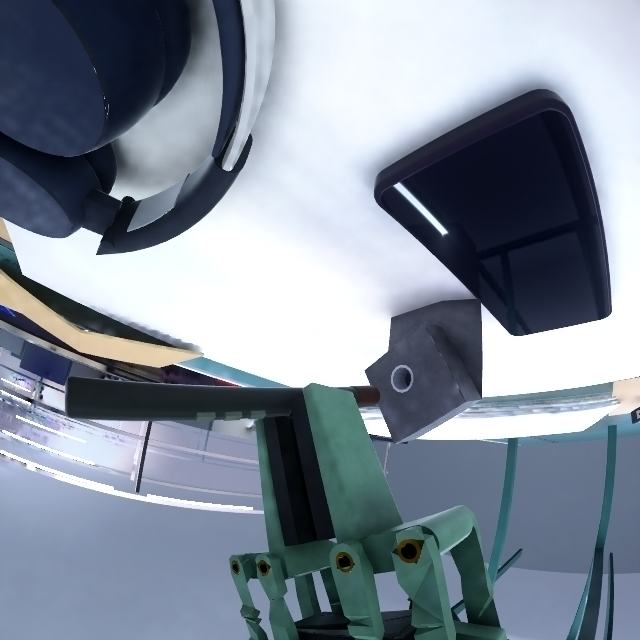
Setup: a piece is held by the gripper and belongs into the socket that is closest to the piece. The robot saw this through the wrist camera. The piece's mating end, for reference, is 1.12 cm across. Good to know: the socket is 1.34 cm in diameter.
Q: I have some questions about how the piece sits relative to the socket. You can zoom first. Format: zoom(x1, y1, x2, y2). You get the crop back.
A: zoom(330, 350, 430, 450)
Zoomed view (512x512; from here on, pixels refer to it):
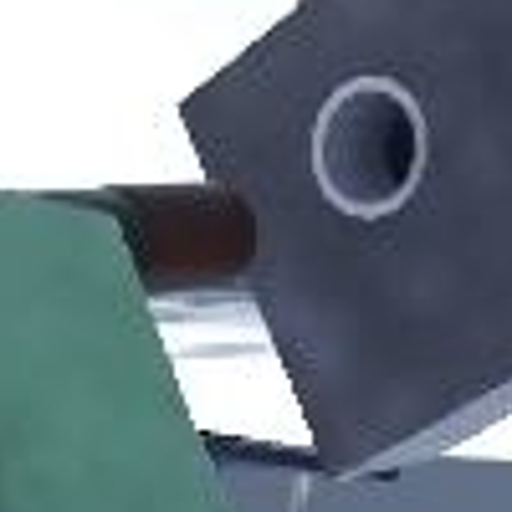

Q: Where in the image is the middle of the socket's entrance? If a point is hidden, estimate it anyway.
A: [368, 147]

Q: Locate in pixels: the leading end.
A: [215, 234]

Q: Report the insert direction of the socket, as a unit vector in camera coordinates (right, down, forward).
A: [0.77, 0.16, 0.62]

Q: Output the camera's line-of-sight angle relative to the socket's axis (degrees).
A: 35.7°

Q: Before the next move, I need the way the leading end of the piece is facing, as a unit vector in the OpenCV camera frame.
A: [0.65, 0.15, 0.74]

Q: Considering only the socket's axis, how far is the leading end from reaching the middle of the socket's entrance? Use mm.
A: 27.0 mm

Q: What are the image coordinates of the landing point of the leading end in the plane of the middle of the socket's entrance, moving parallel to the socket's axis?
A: [370, 230]

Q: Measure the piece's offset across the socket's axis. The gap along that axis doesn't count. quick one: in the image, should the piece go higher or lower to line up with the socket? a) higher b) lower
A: a

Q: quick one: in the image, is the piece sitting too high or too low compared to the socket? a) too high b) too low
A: b

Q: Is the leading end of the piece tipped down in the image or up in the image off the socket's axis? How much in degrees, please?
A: up, 1.7°

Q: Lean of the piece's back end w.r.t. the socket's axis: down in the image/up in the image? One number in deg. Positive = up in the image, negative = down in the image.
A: -1.7

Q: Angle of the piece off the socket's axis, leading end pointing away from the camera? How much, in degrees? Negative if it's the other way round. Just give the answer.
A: 10.0
